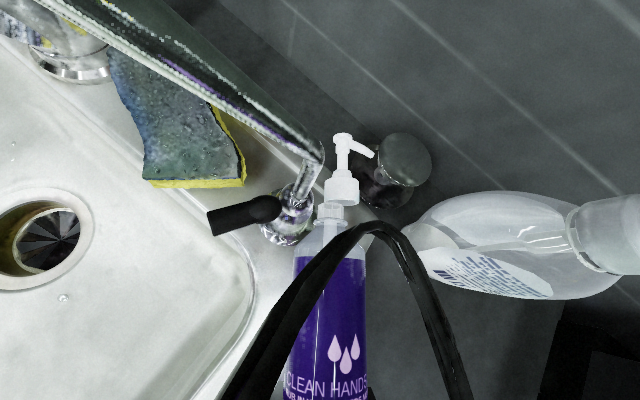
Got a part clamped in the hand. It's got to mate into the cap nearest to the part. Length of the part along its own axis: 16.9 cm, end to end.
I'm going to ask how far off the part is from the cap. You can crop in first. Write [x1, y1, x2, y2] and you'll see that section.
[270, 160, 370, 260]
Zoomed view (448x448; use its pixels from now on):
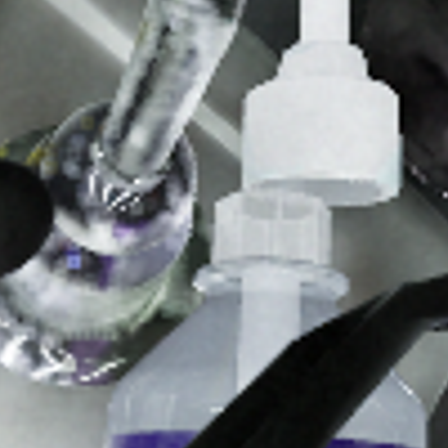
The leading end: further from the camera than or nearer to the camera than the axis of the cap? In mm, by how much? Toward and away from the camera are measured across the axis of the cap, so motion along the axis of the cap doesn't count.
Unclear from this view: probably between 4.0 mm nearer and 10.0 mm further. I'd look again from closer, or from another side.
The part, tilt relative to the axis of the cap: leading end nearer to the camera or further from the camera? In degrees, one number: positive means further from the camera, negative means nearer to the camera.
5.7
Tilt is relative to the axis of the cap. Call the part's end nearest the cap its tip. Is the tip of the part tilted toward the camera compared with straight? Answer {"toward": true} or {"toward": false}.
{"toward": false}
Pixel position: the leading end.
(272, 207)
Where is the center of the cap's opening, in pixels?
(320, 190)
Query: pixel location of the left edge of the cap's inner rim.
(256, 189)
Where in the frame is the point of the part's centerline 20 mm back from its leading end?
(268, 329)
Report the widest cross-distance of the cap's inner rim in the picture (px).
128 px
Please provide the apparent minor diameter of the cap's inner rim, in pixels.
27 px
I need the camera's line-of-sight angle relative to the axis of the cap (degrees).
77.5 degrees
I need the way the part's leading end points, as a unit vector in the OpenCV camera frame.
[0.05, -0.95, 0.32]
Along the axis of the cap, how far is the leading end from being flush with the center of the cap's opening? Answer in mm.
2.1 mm
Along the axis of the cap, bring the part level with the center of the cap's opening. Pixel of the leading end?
(273, 194)
